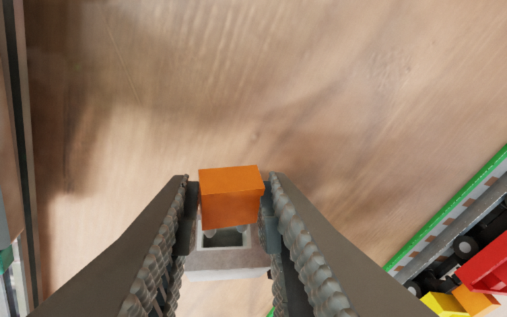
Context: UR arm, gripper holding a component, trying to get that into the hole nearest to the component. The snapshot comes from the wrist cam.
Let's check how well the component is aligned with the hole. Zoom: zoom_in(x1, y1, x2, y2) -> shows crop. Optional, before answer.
zoom_in(160, 150, 290, 280)
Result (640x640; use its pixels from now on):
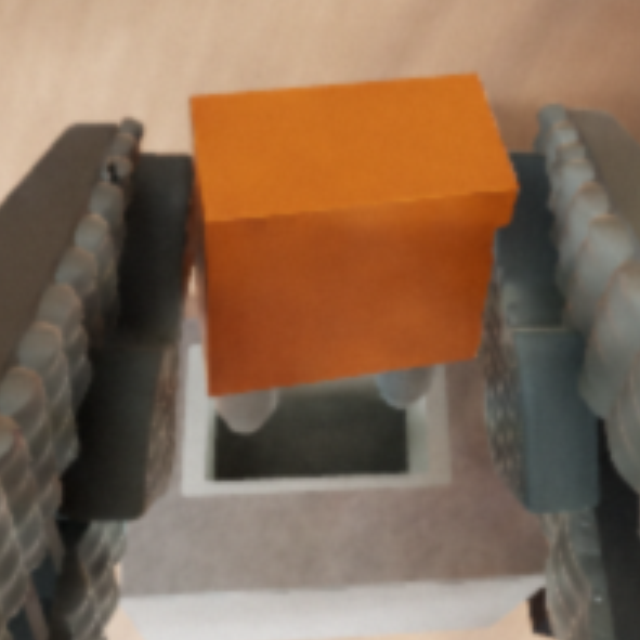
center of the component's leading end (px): [324, 404]
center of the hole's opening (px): [318, 413]
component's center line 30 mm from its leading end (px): [346, 194]
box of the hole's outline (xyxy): [204, 350, 429, 481]
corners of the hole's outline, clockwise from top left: [210, 356], [422, 350], [429, 472], [204, 481]
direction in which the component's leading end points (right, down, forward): [-0.13, 0.73, 0.67]
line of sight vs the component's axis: 30°
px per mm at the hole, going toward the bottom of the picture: 9.6
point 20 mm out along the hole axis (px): [326, 353]
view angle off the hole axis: 15°
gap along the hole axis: 16.9 mm
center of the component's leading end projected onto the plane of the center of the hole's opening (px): [317, 449]
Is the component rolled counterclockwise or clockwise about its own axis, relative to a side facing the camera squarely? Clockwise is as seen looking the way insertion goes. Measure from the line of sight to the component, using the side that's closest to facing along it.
counterclockwise
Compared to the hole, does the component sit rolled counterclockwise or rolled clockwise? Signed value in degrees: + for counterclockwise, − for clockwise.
8
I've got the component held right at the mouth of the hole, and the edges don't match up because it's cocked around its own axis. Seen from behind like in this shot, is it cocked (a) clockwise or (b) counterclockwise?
b
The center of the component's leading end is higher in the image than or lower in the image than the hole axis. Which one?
lower
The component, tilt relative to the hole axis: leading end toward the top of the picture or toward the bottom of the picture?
down
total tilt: 15°
